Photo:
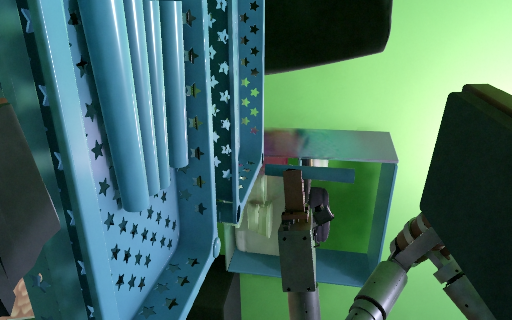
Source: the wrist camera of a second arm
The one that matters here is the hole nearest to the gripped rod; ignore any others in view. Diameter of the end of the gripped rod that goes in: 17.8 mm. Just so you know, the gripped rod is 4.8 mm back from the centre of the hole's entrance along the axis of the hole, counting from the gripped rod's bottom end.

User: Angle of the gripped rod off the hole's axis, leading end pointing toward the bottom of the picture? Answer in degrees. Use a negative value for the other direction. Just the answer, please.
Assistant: 0
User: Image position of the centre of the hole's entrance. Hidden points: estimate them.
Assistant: x=262, y=158
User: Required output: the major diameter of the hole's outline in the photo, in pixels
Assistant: 13
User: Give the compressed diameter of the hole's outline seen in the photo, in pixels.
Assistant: 2
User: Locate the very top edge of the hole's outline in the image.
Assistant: x=263, y=152
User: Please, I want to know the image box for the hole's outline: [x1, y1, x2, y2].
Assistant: [261, 152, 263, 164]
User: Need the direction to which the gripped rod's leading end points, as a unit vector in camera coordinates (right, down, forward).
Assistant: [-0.99, -0.07, 0.15]
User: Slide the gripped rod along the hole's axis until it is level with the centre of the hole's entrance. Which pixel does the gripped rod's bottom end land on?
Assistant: x=261, y=169
